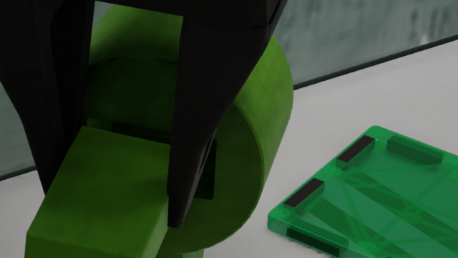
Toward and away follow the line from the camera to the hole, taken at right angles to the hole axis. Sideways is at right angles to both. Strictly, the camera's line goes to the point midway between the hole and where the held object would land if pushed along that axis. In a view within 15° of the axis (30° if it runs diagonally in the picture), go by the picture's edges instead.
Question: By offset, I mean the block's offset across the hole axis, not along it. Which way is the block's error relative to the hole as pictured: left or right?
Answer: Left
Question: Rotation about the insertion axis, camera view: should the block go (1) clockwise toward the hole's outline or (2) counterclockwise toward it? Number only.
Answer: 2
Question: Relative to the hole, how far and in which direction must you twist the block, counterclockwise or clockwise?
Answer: Twist it 3° counterclockwise.
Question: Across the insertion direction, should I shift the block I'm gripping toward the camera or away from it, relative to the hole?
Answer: I should shift it away from the camera.
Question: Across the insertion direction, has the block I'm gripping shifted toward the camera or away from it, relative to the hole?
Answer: It has shifted toward the camera.
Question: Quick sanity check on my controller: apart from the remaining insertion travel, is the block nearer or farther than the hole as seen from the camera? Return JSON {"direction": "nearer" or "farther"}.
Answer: {"direction": "nearer"}
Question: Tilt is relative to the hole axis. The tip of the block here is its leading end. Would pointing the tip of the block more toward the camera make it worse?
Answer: No
